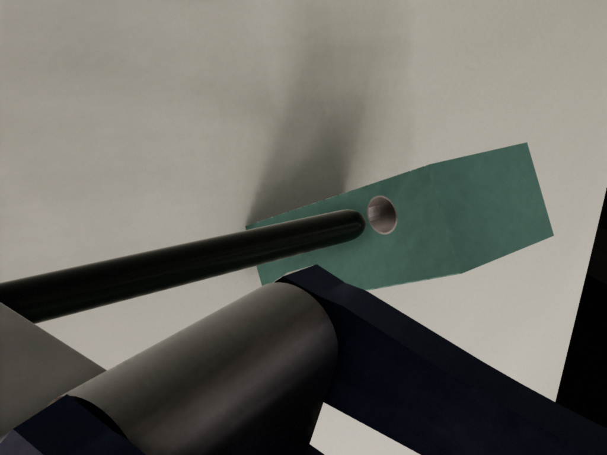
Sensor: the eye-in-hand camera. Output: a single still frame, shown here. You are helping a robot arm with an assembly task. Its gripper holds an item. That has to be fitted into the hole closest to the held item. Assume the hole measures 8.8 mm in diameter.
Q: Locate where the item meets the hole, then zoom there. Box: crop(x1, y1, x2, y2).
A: crop(290, 140, 440, 290)
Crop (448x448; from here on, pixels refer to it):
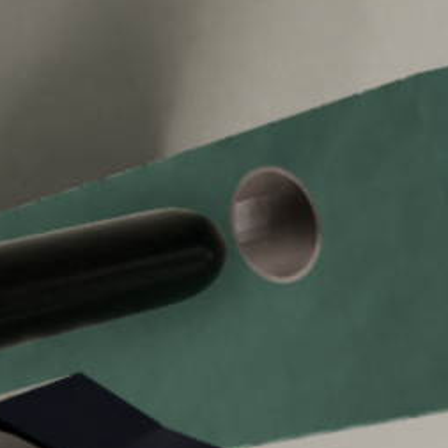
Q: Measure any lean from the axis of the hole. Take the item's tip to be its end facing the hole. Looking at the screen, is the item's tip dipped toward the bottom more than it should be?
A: Yes
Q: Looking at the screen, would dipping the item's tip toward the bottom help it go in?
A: No
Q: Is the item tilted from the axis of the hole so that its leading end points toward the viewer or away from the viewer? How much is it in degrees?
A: 7 deg away
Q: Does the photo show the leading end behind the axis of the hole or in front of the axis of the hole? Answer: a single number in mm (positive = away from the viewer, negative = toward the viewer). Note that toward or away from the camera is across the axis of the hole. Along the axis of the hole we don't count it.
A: 2.1
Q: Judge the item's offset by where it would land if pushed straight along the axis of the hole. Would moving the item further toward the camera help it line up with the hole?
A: Yes
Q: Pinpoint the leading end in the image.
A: (213, 245)
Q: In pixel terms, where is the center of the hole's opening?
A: (275, 224)
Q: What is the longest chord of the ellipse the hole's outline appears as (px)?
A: 108
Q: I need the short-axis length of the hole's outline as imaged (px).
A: 80
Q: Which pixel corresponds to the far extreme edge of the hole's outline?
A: (237, 235)
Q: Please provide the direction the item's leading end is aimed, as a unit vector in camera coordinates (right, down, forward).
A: [0.65, -0.15, 0.74]
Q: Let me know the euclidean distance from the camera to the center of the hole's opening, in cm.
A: 17.8 cm
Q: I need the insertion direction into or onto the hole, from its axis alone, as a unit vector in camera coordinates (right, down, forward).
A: [0.72, -0.20, 0.66]
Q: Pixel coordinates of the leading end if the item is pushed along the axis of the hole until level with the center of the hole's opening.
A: (257, 232)
